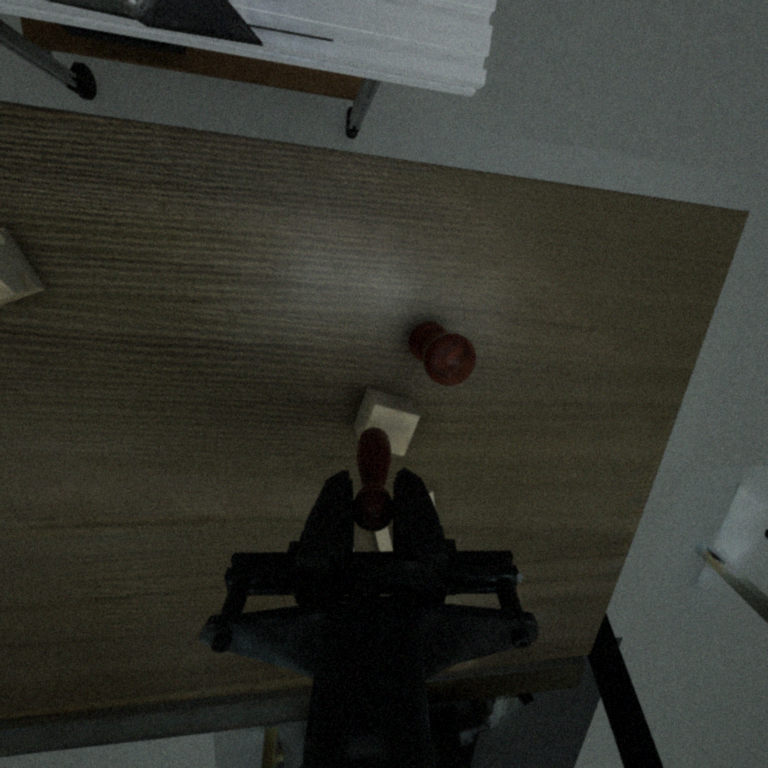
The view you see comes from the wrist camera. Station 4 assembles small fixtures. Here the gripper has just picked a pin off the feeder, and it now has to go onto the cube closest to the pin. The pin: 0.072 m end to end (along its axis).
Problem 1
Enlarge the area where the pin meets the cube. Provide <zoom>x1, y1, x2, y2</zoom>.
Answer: <zoom>270, 380, 460, 570</zoom>
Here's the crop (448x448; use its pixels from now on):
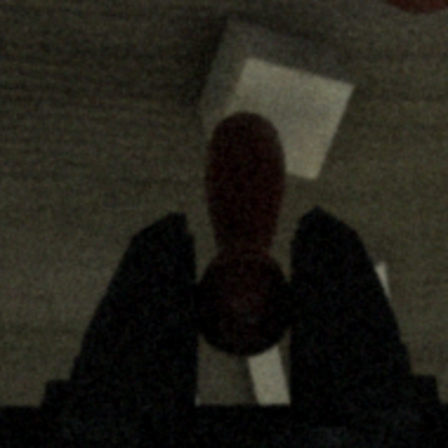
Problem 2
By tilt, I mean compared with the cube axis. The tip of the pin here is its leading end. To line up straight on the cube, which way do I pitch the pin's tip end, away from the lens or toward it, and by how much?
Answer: Toward the lens, 3°
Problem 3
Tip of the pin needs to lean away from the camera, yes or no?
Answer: No
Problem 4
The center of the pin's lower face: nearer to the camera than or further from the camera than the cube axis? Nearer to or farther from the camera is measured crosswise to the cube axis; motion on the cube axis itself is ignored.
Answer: Nearer
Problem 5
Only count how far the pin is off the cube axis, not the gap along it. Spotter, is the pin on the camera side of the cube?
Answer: Yes
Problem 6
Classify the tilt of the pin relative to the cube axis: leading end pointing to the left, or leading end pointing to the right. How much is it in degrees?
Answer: 9° right
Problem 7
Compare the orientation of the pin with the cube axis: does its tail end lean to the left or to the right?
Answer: Left
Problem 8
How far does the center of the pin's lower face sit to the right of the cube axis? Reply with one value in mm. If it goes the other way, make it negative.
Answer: -10.6
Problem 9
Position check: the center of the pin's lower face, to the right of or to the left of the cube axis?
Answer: Left
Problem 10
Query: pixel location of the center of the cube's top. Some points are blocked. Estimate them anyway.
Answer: (283, 121)
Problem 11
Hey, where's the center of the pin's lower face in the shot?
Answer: (245, 141)
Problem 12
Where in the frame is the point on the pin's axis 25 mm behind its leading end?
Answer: (244, 194)
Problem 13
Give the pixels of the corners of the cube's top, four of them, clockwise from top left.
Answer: (247, 56), (356, 86), (317, 182), (210, 156)
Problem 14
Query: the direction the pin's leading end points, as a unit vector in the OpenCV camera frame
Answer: [-0.02, -0.33, 0.94]
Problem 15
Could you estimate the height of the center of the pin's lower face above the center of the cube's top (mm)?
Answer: 9.4
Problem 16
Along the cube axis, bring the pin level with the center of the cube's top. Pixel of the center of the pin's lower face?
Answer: (239, 124)
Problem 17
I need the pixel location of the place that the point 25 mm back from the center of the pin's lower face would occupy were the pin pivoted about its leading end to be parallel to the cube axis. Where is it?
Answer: (262, 194)
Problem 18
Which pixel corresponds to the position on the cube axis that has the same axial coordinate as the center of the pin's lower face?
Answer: (290, 138)
